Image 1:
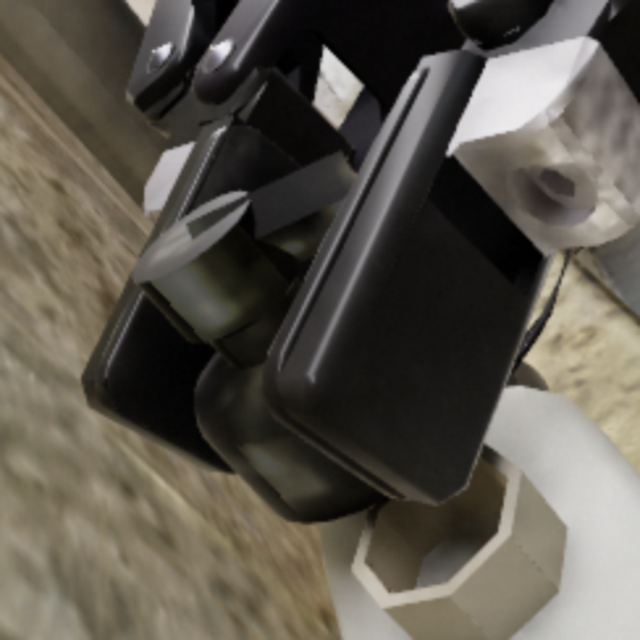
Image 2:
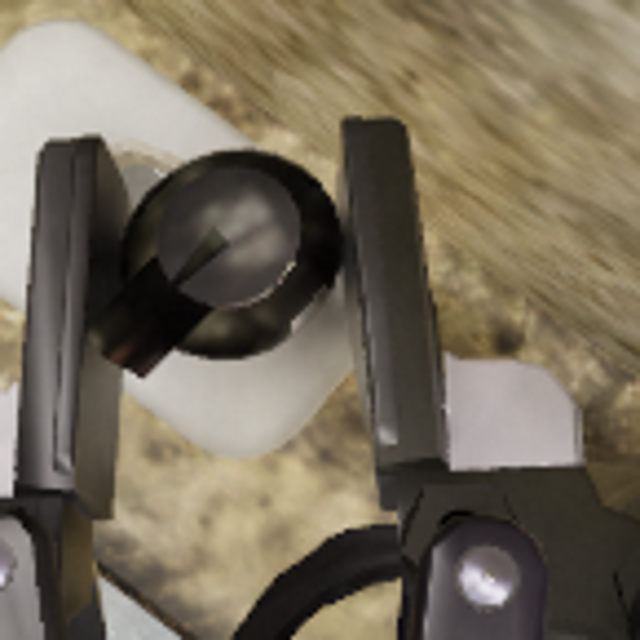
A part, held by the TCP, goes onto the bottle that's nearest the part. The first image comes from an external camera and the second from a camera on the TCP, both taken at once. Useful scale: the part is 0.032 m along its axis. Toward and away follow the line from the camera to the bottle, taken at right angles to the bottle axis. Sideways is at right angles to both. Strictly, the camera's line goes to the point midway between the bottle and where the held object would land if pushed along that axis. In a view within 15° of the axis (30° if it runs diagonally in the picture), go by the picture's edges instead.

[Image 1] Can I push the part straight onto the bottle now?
No. Move the part 15 mm toward the camera. Then guide it straight on.
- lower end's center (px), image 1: x=365, y=442
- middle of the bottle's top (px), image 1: x=434, y=521
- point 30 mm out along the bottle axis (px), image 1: x=242, y=307
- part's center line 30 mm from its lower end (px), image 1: x=191, y=238
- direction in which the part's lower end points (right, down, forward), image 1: [0.56, 0.71, 0.43]
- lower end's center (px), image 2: x=233, y=263
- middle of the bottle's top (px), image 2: x=129, y=214
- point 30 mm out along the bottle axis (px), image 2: x=97, y=167
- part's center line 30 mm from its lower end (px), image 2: x=227, y=234
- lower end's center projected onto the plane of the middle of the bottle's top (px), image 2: x=233, y=266
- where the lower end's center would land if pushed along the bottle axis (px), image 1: x=380, y=459
